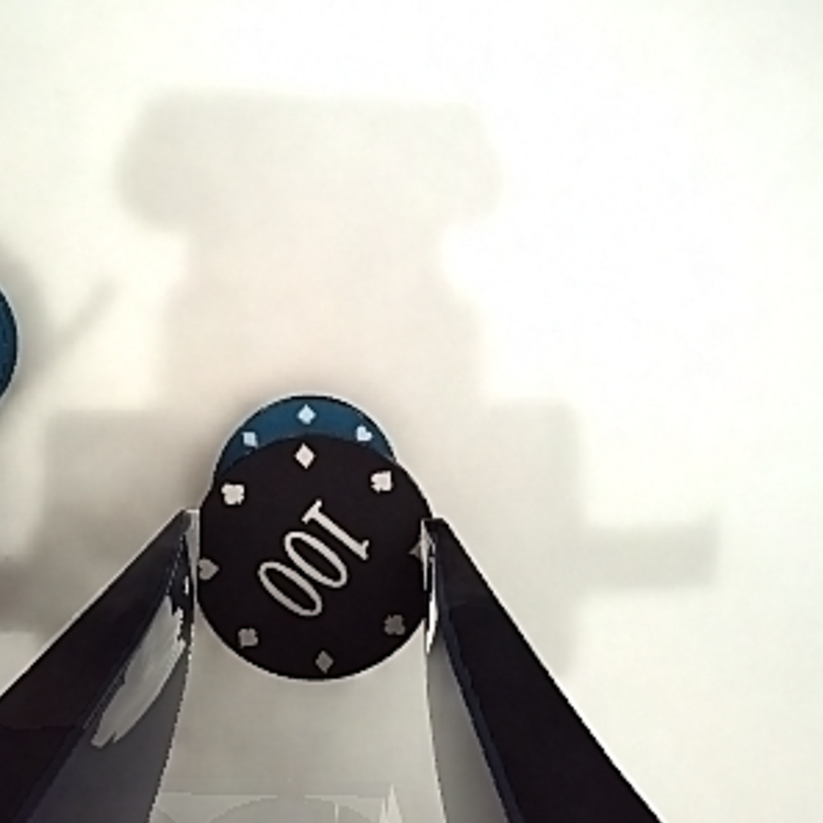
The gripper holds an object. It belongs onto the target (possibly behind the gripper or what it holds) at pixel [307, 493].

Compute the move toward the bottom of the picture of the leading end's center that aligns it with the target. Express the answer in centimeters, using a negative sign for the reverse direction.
-0.10
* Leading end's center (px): (316, 552)
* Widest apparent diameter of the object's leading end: 245 px
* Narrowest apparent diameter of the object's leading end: 237 px
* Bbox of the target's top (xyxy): [211, 398, 399, 588]
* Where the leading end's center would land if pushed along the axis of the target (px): (308, 498)
